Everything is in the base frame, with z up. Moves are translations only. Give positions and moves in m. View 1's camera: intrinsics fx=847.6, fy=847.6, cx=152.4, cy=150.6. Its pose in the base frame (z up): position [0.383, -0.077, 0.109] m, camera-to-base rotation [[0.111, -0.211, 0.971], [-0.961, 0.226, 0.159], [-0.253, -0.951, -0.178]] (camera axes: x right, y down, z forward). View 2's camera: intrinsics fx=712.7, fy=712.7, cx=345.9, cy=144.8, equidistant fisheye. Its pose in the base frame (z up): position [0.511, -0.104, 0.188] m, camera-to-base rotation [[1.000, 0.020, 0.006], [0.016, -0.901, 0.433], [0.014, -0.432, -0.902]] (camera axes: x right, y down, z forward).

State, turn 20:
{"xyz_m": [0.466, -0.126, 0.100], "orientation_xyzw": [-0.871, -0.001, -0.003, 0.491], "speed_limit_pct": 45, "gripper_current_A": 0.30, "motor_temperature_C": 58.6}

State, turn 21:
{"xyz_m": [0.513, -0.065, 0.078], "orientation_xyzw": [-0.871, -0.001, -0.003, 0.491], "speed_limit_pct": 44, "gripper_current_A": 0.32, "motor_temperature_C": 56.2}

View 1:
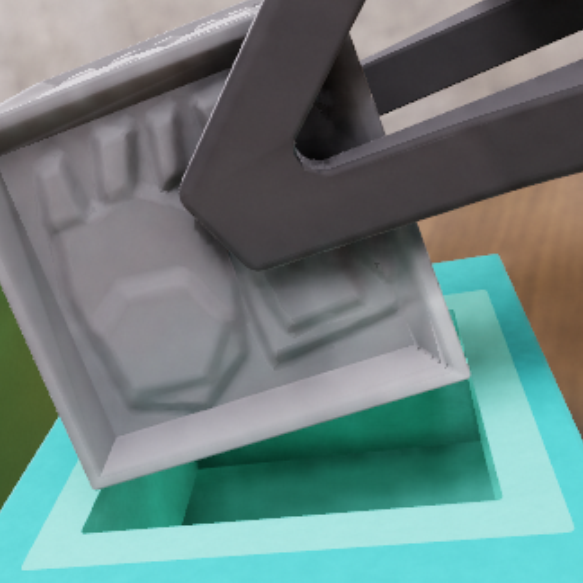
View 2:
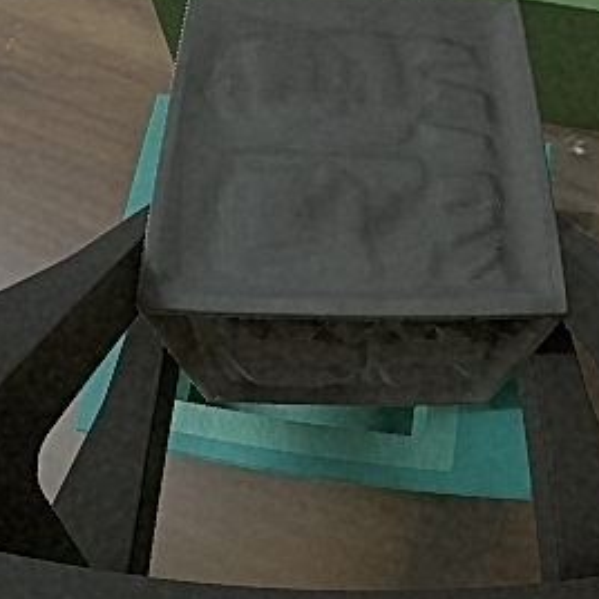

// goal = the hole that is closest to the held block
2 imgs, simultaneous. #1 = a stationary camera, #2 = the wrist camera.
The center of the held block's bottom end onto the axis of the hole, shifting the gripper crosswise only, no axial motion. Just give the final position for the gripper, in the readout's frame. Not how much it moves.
[0.505, -0.067, 0.078]
